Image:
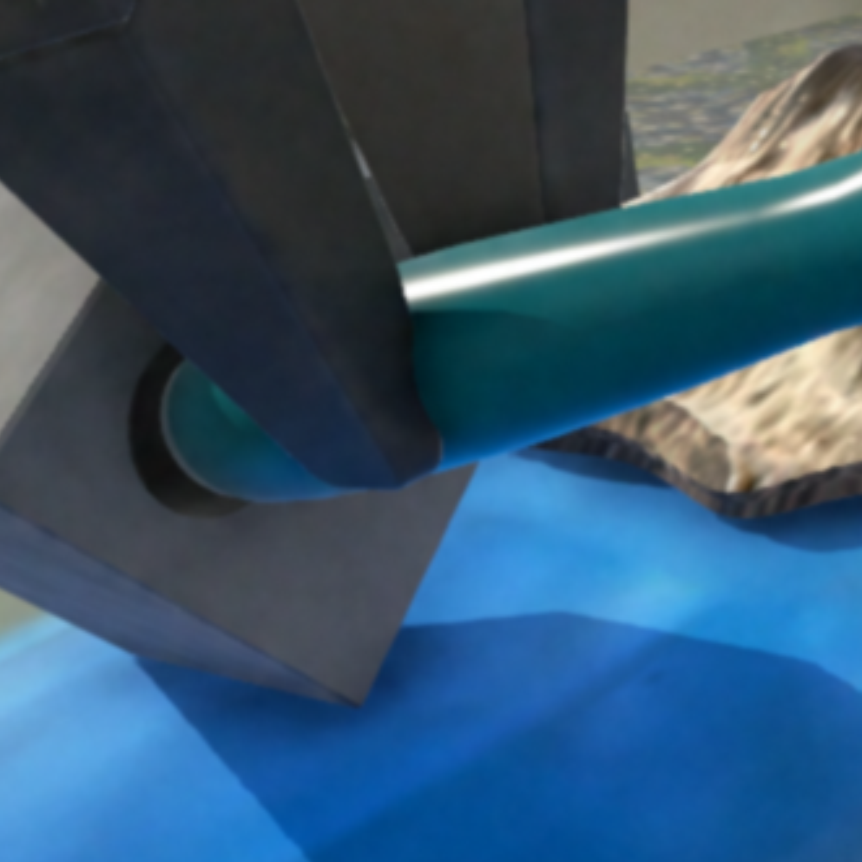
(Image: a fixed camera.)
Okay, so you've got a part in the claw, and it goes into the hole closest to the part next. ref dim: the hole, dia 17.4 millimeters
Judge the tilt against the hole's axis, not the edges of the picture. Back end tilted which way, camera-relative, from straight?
Toward the camera.

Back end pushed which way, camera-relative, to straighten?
Away from the camera.

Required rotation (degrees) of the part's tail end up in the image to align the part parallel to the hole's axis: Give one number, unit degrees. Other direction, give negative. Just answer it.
-13

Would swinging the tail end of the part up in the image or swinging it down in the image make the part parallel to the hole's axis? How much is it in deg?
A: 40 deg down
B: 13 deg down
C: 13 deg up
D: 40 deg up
B

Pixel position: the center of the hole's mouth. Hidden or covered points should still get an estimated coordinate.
[216, 421]

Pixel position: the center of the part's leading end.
[230, 424]

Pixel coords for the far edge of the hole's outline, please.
[292, 433]

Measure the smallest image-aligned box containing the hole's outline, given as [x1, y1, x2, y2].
[127, 322, 294, 518]

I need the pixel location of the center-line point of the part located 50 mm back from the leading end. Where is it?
[604, 314]

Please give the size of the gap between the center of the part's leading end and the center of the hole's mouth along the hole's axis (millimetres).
1.8 mm

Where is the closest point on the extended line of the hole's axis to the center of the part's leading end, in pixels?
[232, 423]

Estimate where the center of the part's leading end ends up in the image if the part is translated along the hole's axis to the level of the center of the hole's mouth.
[214, 421]
